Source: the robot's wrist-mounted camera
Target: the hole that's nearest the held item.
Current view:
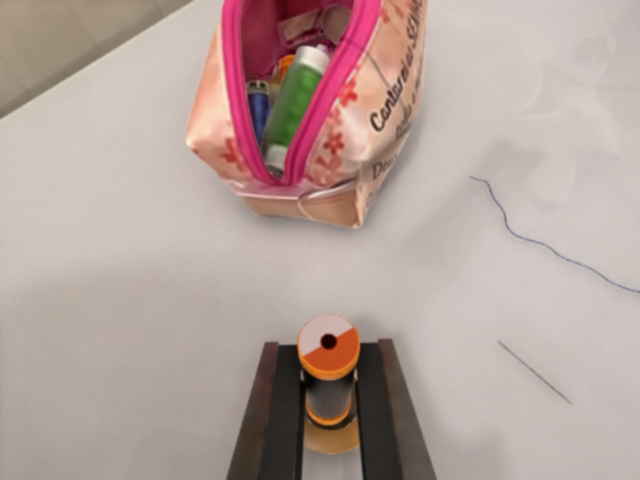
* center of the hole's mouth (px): [329, 391]
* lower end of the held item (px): [328, 401]
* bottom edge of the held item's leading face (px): [328, 425]
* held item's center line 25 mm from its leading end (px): [328, 380]
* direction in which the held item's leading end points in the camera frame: [0.01, 0.60, 0.80]
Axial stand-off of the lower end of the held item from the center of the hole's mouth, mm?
Unclear when looking along the axis: roughly 0 to 17 mm. A look from the side would help.
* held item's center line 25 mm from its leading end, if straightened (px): [328, 397]
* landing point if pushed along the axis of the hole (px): [328, 401]
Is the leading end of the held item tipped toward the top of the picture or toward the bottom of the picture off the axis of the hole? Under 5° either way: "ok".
down
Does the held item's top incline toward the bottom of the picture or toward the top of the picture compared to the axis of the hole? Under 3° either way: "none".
up
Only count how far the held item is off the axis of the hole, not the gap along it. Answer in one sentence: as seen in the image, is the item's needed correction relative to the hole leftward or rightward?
Its needed correction is rightward.
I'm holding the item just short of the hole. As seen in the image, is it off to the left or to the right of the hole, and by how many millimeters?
To the left, 0.7 mm
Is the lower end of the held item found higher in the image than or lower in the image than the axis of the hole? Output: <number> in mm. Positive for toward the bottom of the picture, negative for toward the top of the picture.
4.0
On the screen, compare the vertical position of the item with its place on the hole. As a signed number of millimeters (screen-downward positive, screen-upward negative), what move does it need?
-4.0 mm
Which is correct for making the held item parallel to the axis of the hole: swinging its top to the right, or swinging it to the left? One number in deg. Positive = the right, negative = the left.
-0.4
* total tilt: 12.5°
